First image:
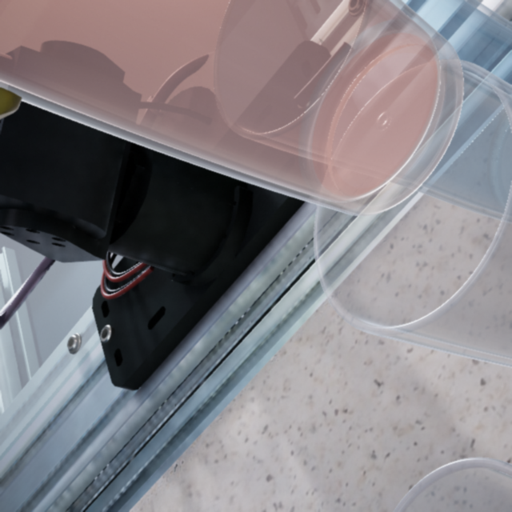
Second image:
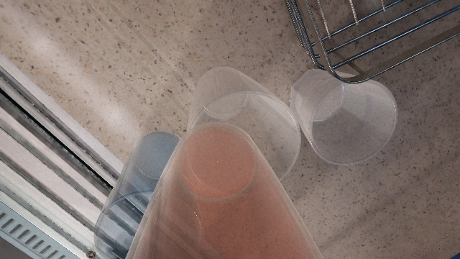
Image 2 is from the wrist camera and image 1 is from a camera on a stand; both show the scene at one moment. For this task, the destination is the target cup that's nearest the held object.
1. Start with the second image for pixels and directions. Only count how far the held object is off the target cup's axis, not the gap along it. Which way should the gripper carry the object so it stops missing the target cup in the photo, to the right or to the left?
It should carry it to the right.

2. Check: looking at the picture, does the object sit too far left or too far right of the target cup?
Too far left

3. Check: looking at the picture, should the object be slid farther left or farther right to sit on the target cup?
Farther right

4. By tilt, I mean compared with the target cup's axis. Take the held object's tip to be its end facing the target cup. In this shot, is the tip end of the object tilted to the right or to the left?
It's tilted to the right.

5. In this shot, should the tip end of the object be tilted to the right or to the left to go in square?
It should be tilted to the left.
